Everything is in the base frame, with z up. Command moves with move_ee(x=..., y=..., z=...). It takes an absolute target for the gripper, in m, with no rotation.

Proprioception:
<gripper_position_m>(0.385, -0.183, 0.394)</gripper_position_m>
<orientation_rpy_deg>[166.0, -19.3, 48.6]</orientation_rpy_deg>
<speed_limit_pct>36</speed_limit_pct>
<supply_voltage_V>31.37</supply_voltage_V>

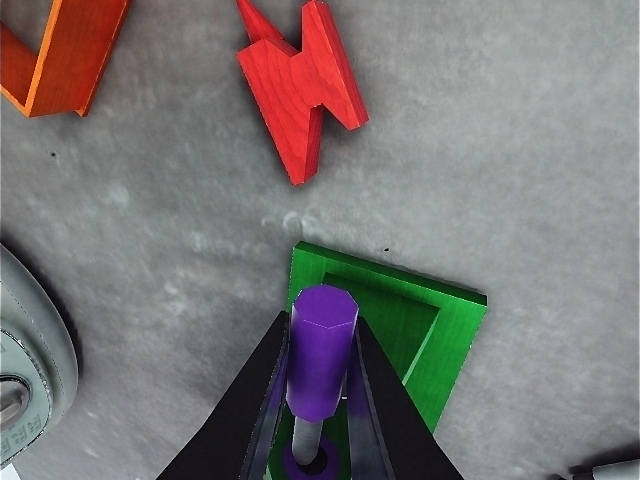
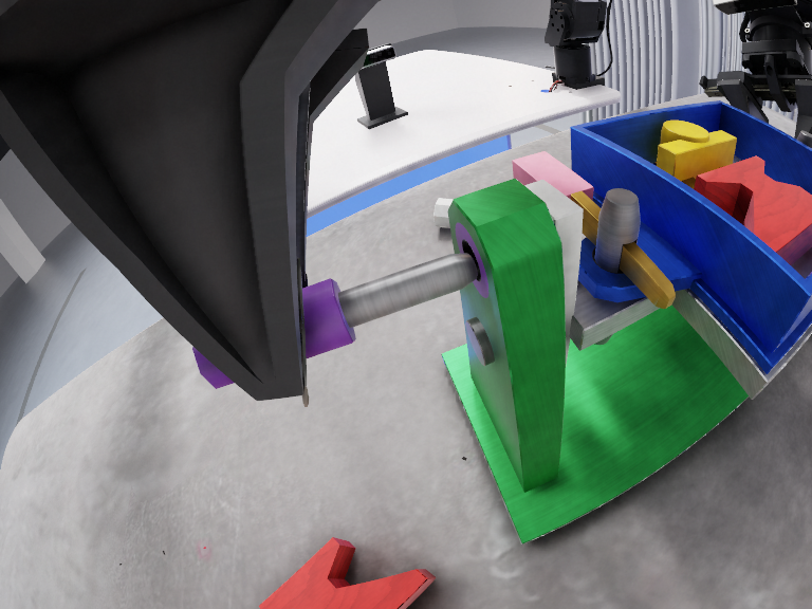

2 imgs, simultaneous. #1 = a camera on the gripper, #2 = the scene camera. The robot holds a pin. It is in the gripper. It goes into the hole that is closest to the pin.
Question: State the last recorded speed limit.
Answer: 36%
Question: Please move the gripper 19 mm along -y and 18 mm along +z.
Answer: move_ee(x=0.385, y=-0.202, z=0.412)
